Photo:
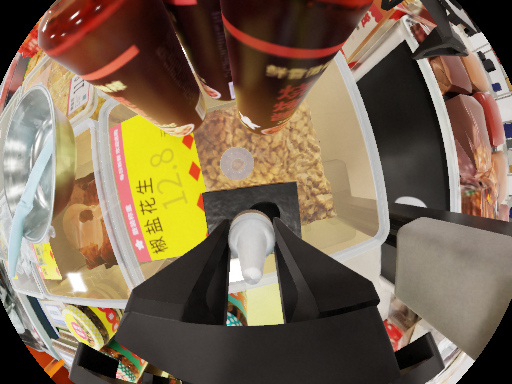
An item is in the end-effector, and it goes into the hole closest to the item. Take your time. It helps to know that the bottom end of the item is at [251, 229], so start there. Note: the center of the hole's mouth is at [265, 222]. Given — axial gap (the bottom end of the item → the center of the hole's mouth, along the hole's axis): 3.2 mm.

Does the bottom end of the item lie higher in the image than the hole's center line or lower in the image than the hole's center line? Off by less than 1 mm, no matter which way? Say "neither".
lower
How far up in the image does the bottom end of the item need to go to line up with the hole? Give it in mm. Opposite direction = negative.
+3.9
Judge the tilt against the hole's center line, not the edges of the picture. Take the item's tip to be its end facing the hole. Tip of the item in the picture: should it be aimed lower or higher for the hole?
lower
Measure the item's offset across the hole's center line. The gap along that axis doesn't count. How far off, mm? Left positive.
9.3 mm
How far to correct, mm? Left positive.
-9.3 mm
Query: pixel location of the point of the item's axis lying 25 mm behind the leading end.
[252, 244]
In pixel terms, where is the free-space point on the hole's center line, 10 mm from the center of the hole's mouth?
[266, 226]
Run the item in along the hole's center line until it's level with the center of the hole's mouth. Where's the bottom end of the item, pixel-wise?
[251, 228]
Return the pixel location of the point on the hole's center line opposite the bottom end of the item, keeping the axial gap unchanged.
[265, 224]
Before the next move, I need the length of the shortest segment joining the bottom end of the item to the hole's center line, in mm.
10.1
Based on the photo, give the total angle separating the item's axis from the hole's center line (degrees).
4
